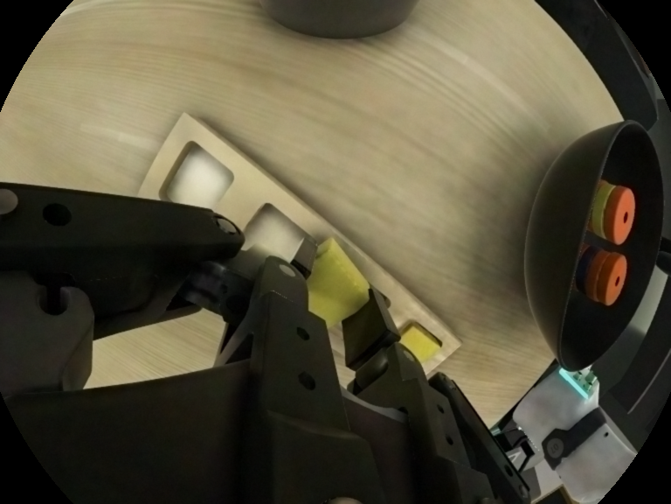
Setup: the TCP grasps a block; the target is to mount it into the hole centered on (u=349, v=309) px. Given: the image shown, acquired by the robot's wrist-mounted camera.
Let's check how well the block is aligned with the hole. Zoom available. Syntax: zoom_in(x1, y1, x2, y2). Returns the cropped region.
zoom_in(180, 110, 480, 410)
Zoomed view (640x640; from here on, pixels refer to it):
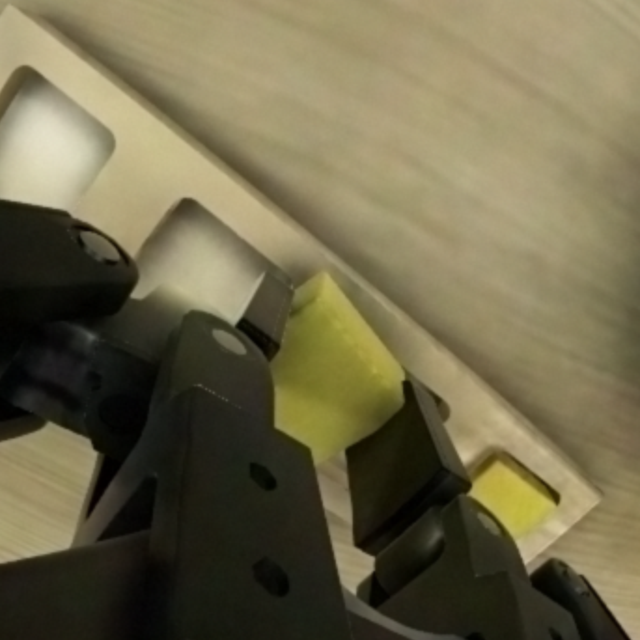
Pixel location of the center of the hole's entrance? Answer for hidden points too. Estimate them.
[360, 424]
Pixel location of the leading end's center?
[312, 357]
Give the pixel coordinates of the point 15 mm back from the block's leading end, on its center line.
[305, 390]
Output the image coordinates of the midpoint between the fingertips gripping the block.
[321, 365]
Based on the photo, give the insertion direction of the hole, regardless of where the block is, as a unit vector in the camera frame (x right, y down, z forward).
[-0.04, -0.31, 0.95]
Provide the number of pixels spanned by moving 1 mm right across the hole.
4.0
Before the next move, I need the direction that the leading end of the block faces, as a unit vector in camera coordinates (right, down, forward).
[0.05, -0.36, 0.93]
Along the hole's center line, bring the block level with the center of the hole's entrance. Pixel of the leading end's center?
[312, 350]
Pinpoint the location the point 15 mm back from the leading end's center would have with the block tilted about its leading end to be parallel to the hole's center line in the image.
[313, 387]
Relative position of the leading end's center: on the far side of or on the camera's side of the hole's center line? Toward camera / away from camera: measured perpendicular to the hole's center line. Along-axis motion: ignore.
camera's side
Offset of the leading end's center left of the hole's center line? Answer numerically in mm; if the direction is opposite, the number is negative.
9.7
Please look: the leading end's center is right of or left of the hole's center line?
left
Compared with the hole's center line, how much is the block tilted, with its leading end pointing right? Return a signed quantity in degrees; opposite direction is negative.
6
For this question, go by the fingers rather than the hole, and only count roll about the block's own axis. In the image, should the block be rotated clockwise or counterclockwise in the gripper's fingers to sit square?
counterclockwise
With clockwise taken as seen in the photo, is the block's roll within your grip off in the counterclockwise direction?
No
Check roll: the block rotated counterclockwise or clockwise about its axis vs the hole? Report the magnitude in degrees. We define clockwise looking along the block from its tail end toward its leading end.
clockwise, 12 deg
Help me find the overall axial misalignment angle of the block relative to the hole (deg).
6 deg
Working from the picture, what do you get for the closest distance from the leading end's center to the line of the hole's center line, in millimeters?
23.6 mm
